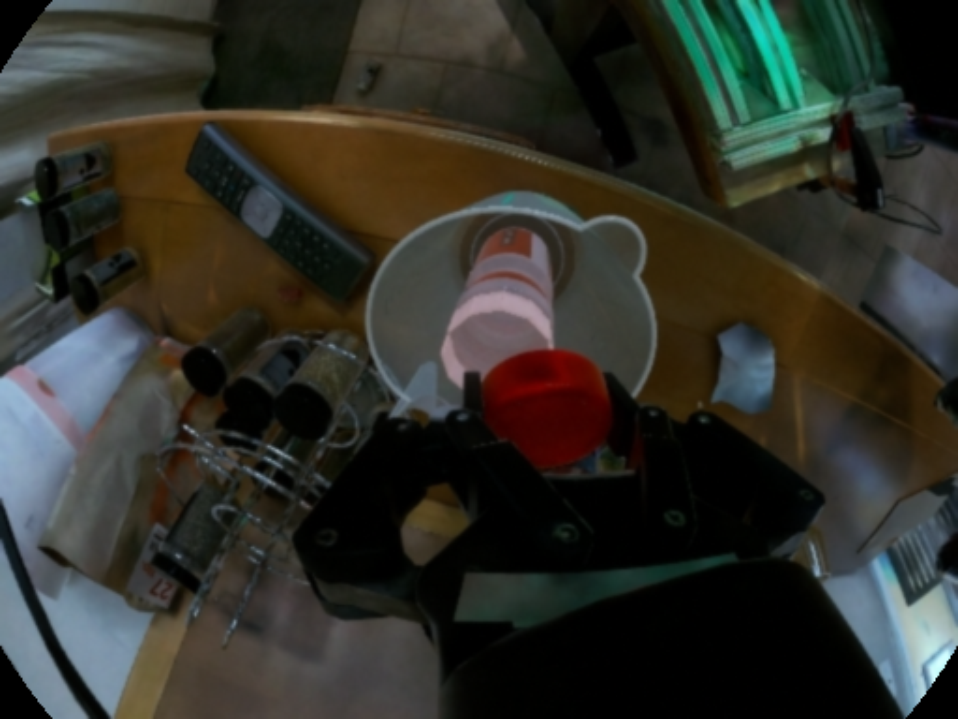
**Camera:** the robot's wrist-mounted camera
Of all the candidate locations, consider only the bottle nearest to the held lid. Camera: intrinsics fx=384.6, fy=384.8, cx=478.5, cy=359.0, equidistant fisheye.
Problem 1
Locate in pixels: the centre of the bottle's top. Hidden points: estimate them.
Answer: (497, 359)
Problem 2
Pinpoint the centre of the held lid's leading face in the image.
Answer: (542, 396)
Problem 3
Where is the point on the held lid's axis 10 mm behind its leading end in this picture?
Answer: (544, 415)
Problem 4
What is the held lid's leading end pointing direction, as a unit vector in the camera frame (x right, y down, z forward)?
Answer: [0.01, -0.68, 0.73]
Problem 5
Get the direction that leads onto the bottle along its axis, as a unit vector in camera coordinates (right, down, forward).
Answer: [0.13, -0.56, 0.82]
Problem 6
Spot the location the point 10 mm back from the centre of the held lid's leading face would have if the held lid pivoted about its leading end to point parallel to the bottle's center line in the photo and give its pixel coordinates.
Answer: (542, 412)
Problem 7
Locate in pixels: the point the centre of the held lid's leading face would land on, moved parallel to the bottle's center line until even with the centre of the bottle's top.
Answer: (542, 387)
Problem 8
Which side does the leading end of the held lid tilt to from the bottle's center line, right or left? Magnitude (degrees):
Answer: left, 6°
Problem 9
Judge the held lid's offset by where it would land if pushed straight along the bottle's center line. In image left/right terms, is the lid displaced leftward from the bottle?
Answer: No
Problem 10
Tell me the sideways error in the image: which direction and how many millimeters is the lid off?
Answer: Right, 20.0 mm
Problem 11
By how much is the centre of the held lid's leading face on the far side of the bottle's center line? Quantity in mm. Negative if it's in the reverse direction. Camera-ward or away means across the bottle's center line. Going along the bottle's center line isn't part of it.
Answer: 13.0
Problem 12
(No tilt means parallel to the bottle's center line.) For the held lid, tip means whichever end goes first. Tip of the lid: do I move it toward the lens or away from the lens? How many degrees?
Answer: Away from the lens, 9°
